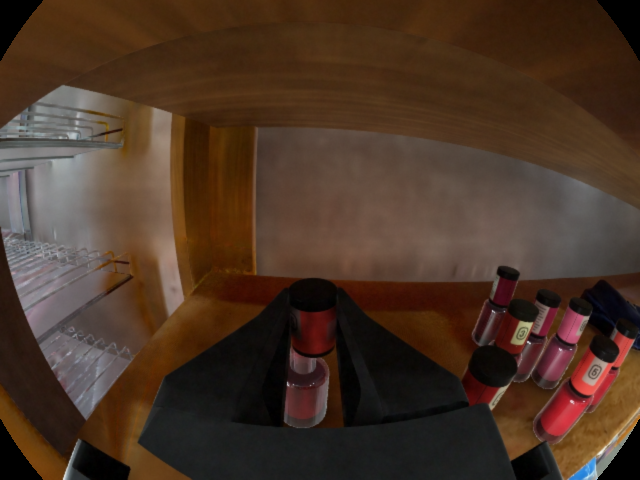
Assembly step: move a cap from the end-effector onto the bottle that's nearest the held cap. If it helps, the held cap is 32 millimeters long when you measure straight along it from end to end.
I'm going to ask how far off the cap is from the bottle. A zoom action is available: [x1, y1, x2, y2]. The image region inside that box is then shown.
[240, 250, 350, 360]
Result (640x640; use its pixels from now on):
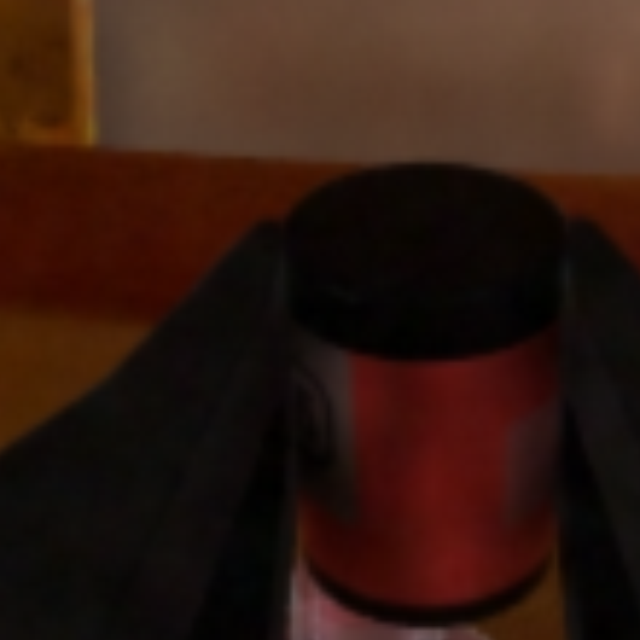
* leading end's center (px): (428, 542)
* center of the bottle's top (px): (369, 578)
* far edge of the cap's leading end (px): (429, 466)
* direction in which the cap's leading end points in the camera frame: [0.00, 0.95, 0.30]
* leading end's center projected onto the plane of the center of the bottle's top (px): (427, 561)
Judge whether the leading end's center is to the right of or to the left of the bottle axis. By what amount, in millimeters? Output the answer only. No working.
right, 5 mm
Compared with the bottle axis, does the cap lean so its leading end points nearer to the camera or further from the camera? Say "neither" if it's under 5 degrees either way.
neither
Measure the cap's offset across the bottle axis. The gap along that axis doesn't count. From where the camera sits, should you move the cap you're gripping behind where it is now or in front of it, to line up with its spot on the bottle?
In front
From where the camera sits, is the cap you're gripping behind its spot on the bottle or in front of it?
Behind
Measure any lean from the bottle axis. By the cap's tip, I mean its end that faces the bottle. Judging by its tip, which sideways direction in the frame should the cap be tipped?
Left
